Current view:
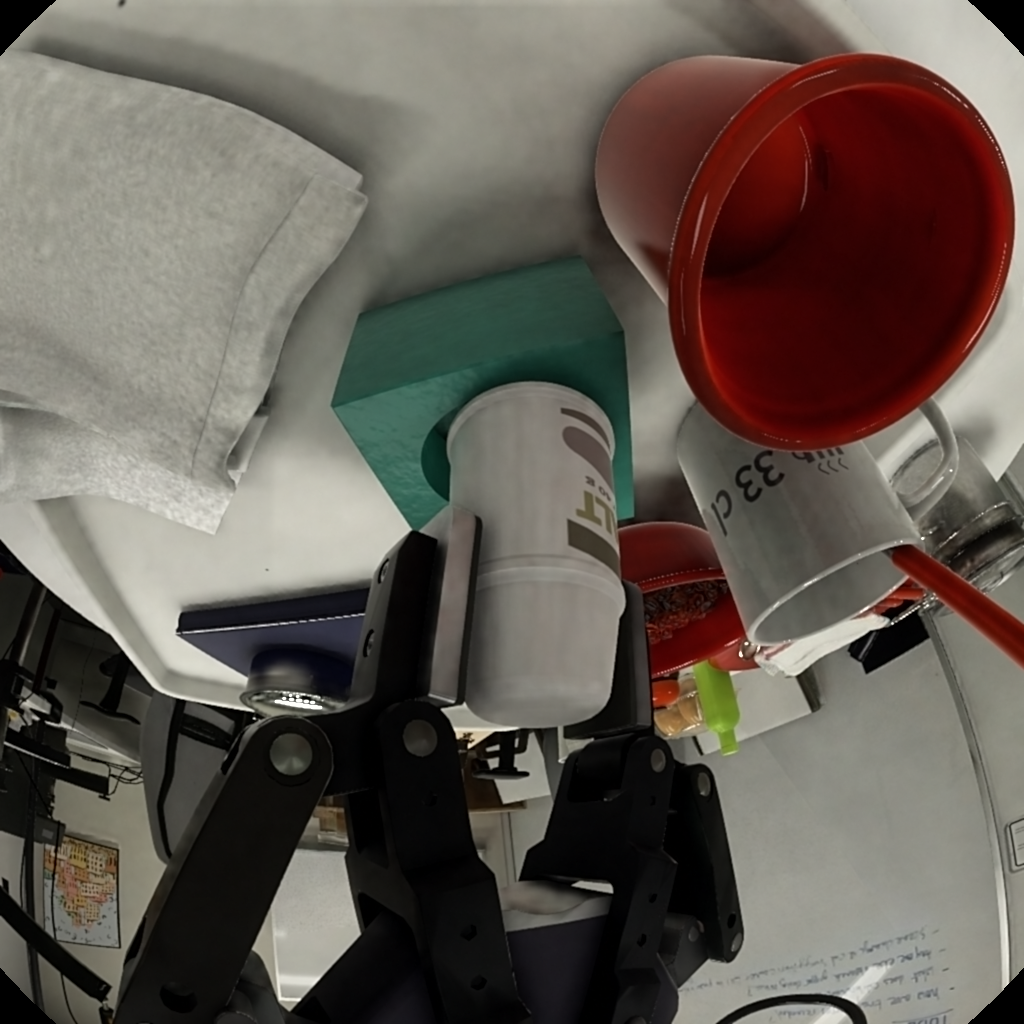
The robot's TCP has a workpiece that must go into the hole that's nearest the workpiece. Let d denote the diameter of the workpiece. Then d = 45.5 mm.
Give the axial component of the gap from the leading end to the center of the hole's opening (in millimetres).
4.3 mm
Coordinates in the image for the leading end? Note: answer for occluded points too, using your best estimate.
(530, 446)
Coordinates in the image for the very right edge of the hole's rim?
(594, 448)
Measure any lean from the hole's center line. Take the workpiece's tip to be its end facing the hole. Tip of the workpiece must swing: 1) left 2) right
1
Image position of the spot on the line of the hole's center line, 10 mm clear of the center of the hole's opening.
(511, 486)
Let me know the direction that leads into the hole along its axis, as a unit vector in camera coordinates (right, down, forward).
[-0.10, -0.79, 0.61]
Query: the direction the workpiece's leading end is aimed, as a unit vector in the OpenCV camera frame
[0.00, -0.80, 0.60]
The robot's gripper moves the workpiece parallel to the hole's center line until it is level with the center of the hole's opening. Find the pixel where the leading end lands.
(528, 436)
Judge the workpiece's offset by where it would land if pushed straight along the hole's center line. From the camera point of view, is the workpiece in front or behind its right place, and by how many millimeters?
In front, 8.8 mm
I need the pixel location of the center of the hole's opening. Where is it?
(508, 461)
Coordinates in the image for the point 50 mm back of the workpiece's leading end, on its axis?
(535, 616)
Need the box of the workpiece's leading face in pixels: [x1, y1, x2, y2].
[447, 380, 613, 498]
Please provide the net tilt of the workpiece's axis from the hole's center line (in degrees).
6°
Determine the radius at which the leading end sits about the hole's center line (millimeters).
11.1 mm
